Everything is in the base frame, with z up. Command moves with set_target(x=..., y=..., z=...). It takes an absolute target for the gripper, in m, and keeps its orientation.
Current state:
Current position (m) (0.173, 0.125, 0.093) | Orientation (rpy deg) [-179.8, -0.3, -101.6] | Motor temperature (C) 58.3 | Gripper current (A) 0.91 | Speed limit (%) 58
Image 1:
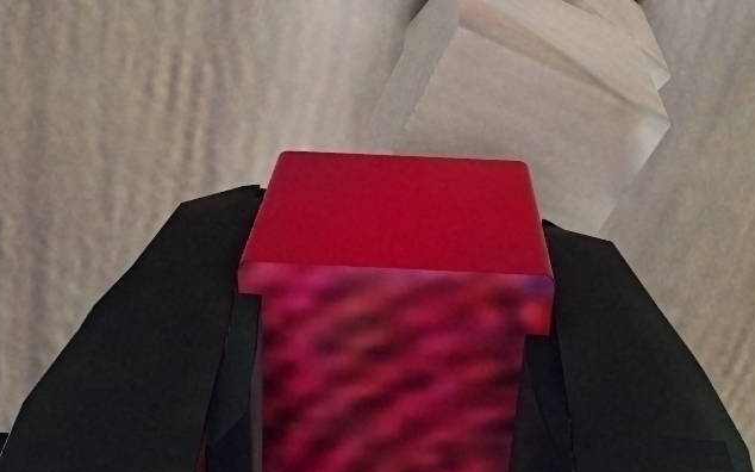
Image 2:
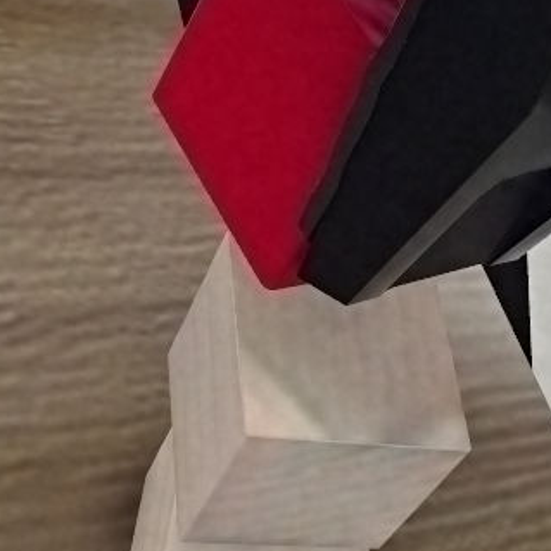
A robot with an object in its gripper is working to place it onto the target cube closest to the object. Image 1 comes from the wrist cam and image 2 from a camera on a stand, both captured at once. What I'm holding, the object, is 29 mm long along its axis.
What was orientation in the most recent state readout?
[-179.8, -0.3, -101.6]
